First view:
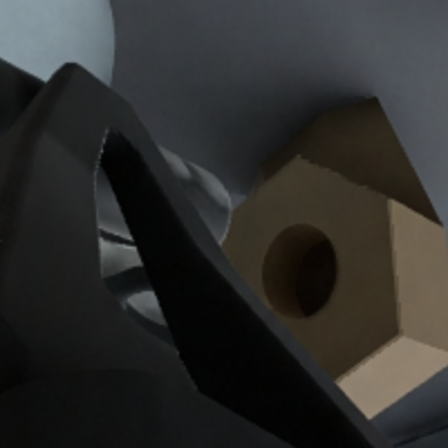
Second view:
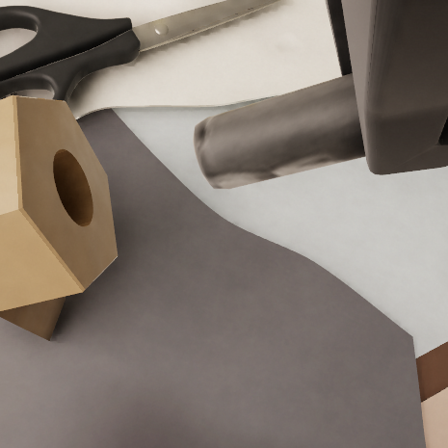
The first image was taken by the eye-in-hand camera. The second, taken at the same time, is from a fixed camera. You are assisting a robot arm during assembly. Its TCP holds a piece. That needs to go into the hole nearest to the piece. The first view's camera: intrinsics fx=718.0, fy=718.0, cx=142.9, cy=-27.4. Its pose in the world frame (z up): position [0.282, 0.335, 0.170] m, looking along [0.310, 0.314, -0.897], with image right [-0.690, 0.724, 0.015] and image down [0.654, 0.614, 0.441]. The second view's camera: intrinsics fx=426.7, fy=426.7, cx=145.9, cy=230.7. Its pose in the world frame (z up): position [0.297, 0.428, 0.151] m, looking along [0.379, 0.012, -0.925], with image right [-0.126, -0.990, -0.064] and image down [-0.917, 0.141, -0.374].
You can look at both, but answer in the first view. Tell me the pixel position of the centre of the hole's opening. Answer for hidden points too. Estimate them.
(298, 269)

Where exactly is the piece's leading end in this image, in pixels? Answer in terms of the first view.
(204, 220)

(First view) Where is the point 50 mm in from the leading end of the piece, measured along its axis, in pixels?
(5, 132)

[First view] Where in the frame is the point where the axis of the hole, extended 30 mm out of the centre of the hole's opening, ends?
(208, 234)

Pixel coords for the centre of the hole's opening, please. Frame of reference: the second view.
(74, 188)

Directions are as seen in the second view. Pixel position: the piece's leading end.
(199, 157)

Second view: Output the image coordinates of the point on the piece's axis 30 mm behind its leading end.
(342, 118)

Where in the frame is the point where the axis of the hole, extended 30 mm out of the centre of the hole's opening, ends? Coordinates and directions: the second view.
(194, 150)

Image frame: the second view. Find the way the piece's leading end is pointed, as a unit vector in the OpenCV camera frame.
[-0.92, 0.21, 0.34]

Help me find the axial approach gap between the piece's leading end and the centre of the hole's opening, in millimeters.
30.3 mm

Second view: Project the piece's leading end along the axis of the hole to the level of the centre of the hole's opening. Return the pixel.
(80, 194)

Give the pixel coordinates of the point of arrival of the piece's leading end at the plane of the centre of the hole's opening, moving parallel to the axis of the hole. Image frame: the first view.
(294, 256)

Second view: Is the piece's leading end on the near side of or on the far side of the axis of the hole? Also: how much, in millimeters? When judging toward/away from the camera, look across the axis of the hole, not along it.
far side, 2.2 mm

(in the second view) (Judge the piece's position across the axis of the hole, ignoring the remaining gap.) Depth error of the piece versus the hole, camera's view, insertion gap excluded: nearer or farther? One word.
farther

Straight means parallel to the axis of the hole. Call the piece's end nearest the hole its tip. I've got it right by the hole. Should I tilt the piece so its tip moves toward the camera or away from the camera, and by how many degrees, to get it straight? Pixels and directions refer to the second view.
Tip toward the camera, 3°

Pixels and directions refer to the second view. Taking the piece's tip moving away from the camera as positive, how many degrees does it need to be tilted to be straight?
-3°

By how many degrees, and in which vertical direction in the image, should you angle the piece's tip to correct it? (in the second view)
2° down

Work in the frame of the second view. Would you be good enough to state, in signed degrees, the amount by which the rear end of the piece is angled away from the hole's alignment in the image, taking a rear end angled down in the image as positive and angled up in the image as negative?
+2°

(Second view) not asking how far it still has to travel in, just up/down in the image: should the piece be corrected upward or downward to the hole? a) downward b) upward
b

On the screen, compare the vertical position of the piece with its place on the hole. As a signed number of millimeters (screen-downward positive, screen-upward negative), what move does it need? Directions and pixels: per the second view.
-1.8 mm

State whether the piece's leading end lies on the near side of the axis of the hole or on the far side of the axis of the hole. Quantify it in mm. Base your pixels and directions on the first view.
far side, 1.8 mm

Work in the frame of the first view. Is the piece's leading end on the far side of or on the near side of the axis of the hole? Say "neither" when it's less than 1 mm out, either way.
far side
